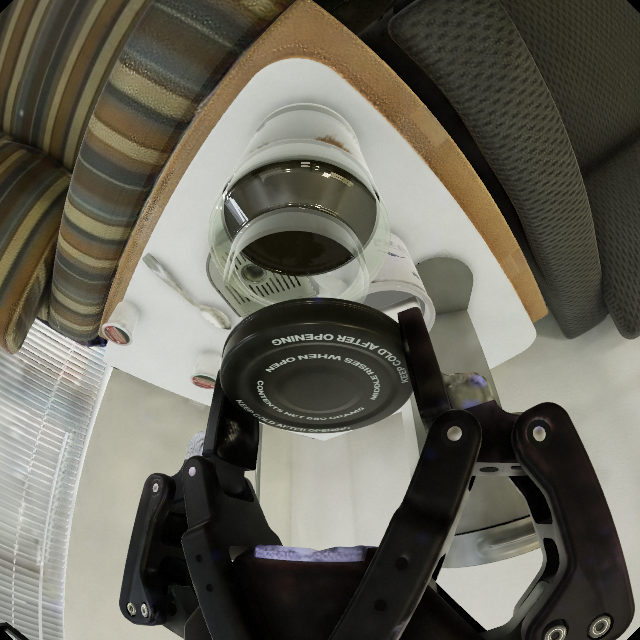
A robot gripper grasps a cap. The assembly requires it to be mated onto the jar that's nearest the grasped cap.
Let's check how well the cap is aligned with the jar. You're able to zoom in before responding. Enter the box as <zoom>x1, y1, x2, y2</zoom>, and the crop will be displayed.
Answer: <zoom>140, 140, 440, 440</zoom>
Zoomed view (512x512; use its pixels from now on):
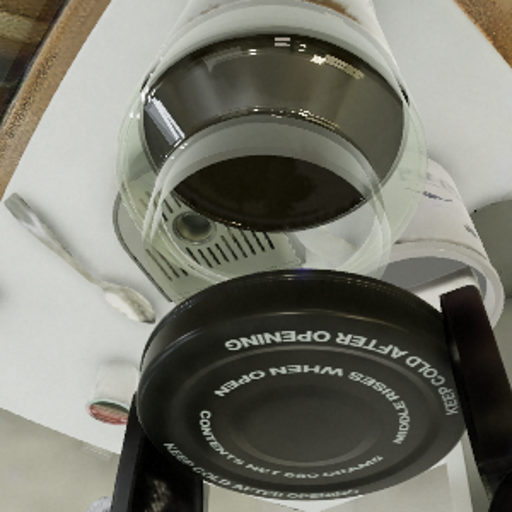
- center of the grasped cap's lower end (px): (304, 393)
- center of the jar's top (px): (266, 253)
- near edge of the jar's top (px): (264, 145)
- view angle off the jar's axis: 44°
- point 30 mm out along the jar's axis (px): (261, 356)
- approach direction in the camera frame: [-0.02, -0.76, 0.65]
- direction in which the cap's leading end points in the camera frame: [0.00, -0.70, 0.71]
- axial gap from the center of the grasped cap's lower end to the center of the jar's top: 35.3 mm
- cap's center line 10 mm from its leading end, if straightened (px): (305, 436)
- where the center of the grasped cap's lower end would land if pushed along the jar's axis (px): (302, 270)
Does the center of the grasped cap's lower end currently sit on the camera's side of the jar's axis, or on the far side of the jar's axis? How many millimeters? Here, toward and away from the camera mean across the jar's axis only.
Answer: far side, 5.5 mm
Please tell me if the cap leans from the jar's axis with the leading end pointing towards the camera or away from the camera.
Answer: away
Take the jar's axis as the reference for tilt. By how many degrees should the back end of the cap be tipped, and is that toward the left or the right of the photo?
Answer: 2°, toward the right.
